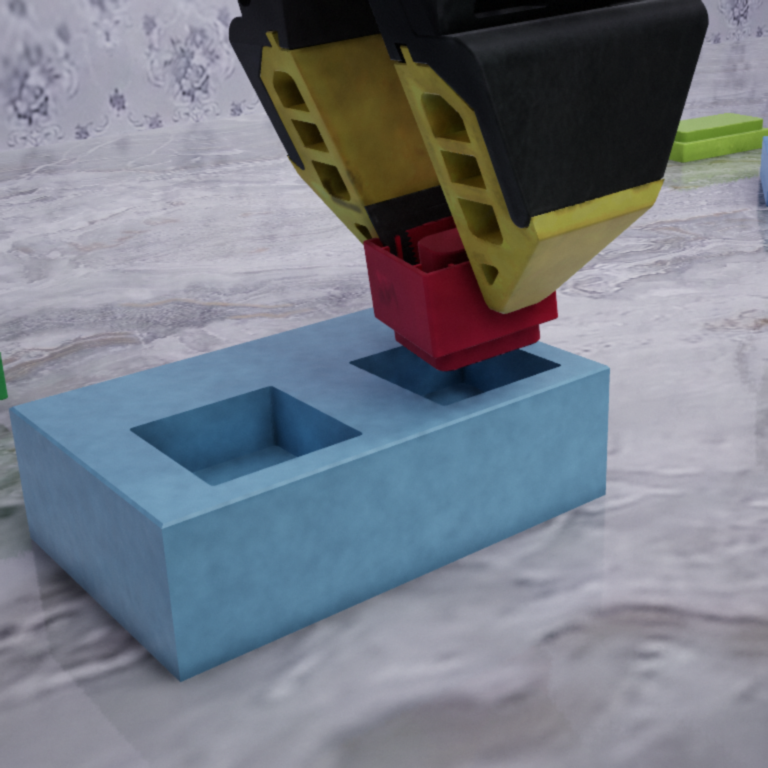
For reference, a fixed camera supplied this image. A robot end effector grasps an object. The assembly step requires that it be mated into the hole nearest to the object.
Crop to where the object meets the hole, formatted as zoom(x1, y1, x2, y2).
zoom(170, 80, 610, 520)
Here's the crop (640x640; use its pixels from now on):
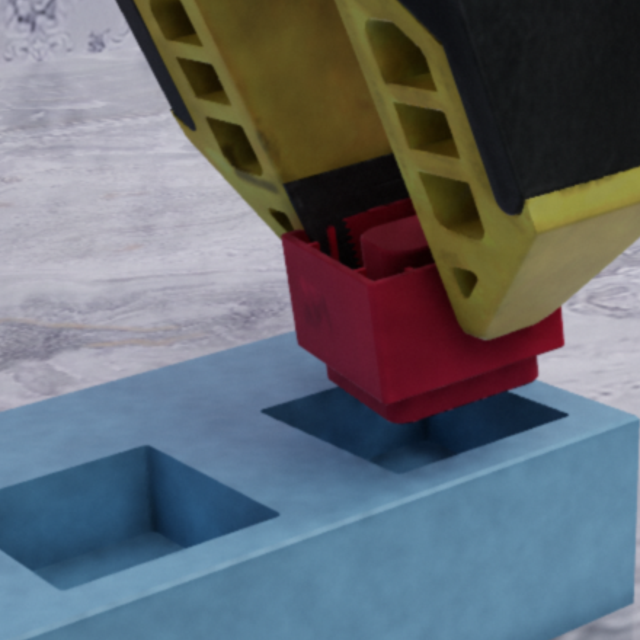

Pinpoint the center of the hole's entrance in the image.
(412, 412)

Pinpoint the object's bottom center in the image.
(431, 377)

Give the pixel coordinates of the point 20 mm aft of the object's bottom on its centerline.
(417, 259)

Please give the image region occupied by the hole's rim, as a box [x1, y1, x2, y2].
[257, 360, 571, 474]

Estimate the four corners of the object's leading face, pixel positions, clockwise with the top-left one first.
(321, 375), (462, 330), (547, 378), (396, 429)

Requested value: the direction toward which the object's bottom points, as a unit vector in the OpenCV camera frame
[0.14, 0.89, 0.42]

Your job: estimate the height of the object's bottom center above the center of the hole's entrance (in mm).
5.2 mm

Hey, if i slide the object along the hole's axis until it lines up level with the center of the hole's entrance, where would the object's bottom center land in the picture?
(431, 407)

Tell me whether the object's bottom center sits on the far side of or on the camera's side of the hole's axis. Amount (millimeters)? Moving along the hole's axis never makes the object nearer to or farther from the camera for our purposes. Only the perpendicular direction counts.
far side, 2.2 mm

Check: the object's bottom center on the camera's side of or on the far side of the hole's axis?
far side

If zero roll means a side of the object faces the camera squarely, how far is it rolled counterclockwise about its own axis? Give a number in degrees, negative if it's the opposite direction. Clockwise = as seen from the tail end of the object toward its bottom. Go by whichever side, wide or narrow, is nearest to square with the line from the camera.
26

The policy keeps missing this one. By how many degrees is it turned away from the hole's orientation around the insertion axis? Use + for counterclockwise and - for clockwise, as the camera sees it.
-12°

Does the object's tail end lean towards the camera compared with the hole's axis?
yes

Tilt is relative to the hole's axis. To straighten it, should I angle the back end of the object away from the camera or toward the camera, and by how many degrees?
Away from the camera, 4 degrees

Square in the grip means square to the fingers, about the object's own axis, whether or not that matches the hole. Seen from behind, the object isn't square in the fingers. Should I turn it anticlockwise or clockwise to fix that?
anticlockwise

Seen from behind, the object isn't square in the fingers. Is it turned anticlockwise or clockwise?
clockwise

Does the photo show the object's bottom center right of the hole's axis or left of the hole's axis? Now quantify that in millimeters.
right, 3.1 mm
